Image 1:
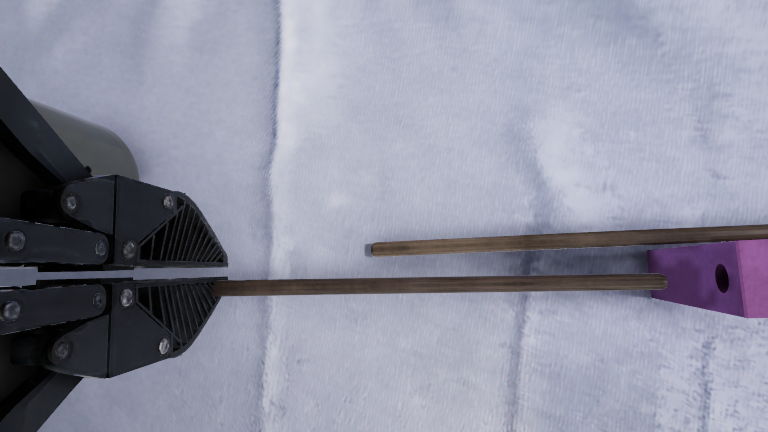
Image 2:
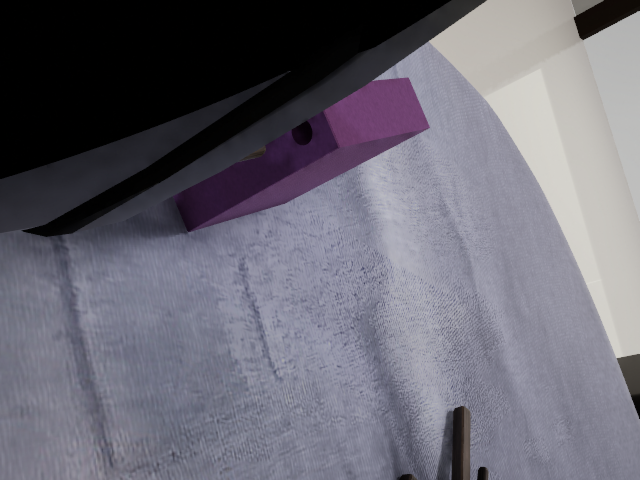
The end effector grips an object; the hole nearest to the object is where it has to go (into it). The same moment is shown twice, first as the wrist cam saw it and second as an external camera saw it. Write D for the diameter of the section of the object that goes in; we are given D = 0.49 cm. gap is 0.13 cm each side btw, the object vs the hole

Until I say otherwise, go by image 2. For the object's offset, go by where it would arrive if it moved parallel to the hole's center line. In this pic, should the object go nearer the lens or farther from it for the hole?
Nearer
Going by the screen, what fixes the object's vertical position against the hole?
Bring it higher
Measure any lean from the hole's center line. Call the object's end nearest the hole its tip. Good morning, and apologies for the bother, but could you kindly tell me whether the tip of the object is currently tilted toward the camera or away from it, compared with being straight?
Toward
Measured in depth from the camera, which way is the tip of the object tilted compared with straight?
Toward the camera
